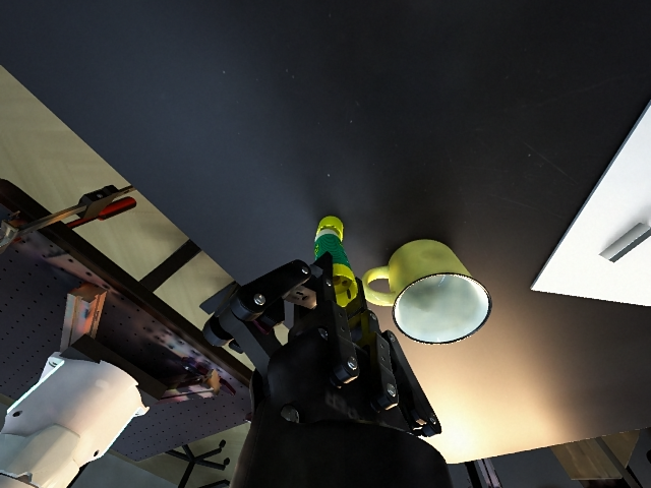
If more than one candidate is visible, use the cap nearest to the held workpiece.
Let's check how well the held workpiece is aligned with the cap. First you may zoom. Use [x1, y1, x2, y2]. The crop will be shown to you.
[270, 200, 380, 310]
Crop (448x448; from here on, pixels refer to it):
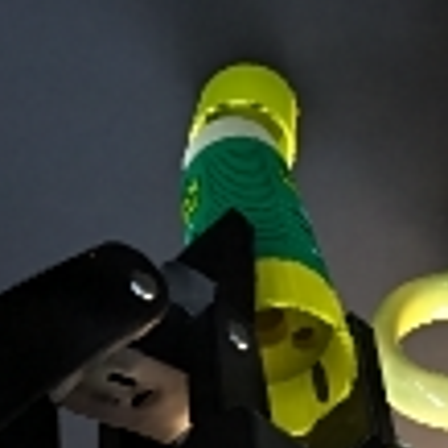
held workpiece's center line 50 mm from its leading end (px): (246, 232)
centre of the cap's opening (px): (241, 148)
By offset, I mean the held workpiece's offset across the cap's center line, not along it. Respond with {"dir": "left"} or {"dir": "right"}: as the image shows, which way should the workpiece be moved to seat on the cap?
{"dir": "right"}
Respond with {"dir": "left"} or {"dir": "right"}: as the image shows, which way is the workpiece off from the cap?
{"dir": "left"}
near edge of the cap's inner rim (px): (249, 105)
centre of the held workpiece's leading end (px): (230, 157)
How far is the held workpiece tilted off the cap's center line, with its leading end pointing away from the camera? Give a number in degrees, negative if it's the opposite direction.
8.0
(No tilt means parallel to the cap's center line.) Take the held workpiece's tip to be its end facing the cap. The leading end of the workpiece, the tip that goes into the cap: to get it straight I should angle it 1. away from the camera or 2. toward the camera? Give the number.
2
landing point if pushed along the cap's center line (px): (231, 150)
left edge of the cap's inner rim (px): (193, 139)
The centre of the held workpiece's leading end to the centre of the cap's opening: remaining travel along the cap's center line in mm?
Hard to tell from this far: roughly 0 to 30 mm. A closer look would help.
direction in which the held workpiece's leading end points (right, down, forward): [-0.07, -0.37, 0.93]
